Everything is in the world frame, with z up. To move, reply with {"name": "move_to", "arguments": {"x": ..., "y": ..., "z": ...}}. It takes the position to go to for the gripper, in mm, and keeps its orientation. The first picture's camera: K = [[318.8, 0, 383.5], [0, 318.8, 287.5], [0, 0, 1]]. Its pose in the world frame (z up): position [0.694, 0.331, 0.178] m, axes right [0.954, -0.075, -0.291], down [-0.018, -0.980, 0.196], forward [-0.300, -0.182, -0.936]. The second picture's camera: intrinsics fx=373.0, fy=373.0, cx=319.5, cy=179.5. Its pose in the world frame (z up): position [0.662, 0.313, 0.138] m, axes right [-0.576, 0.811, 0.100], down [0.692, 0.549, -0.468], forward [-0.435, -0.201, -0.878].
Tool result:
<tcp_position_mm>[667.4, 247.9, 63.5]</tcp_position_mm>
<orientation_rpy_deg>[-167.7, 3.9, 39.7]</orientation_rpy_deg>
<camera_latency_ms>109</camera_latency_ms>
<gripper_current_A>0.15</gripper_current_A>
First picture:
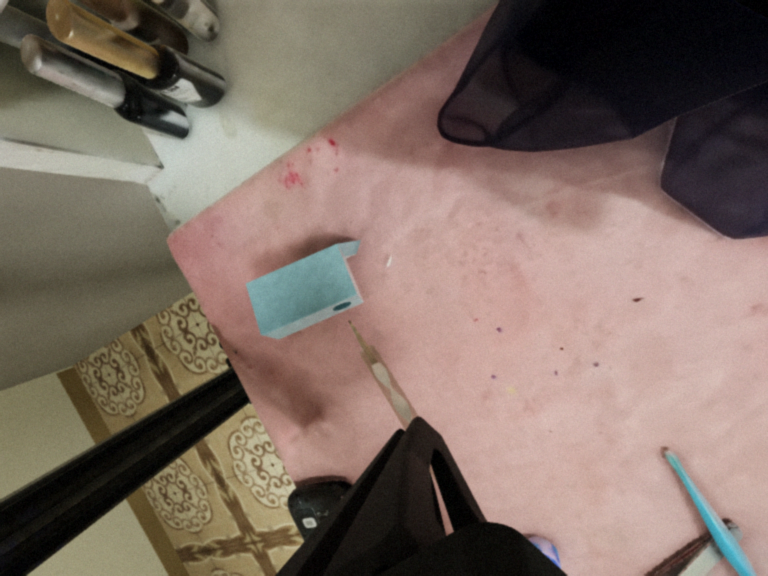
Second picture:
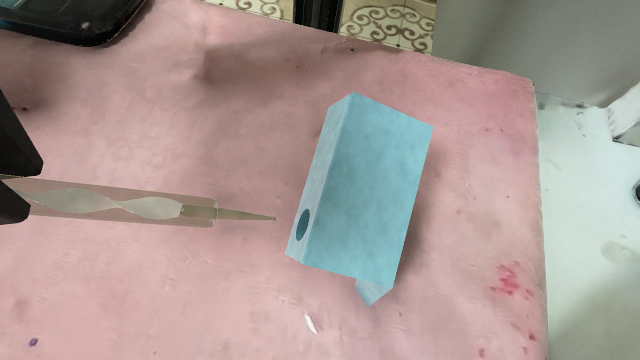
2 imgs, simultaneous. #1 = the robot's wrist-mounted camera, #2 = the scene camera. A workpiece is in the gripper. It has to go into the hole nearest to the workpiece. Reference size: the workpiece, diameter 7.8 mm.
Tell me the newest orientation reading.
[-167.7, 3.9, 39.7]
